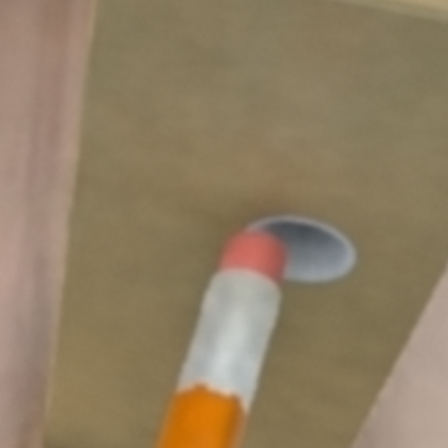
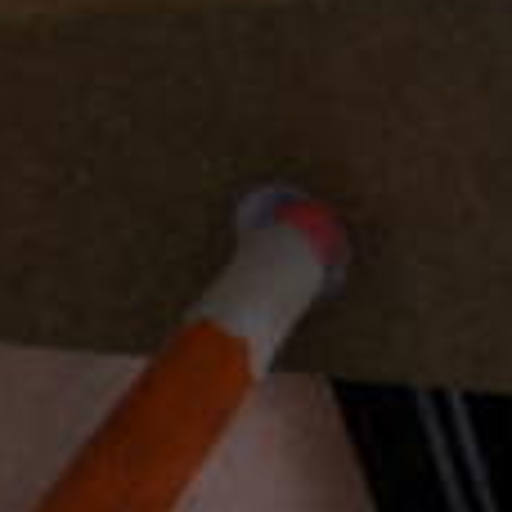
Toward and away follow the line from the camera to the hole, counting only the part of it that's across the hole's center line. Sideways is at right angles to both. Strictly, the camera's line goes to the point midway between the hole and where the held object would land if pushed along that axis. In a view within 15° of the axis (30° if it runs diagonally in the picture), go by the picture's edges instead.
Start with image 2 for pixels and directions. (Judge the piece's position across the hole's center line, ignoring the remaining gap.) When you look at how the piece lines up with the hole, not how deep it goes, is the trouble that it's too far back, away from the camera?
No
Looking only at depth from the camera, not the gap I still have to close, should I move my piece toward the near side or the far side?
Toward the far side.
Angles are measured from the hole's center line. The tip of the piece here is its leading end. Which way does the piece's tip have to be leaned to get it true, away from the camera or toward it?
Toward
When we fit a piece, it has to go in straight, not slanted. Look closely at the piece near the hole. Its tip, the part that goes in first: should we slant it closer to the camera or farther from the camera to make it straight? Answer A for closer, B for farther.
A
